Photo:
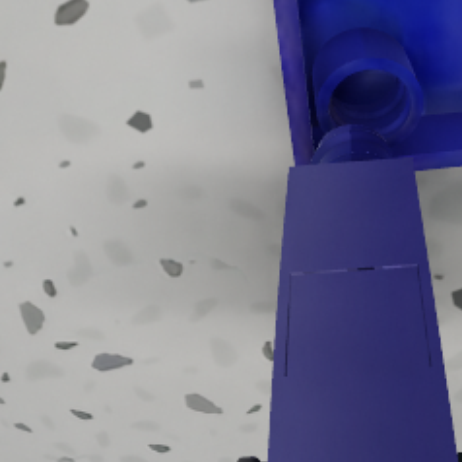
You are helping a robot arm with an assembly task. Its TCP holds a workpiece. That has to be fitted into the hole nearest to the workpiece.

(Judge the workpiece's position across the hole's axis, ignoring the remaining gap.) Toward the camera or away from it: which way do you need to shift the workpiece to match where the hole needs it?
Toward

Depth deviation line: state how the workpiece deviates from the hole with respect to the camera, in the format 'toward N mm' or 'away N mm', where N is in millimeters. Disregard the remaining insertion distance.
away 4.4 mm

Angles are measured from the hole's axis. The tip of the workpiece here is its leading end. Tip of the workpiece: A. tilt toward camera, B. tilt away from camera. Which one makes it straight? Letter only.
B

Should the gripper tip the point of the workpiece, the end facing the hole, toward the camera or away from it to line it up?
Away from it

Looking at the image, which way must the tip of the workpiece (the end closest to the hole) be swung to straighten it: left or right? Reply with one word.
left

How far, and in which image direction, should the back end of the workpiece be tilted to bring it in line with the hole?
5° to the right

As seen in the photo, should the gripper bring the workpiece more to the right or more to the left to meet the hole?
It should bring it more to the right.

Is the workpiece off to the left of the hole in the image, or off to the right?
It's off to the left.
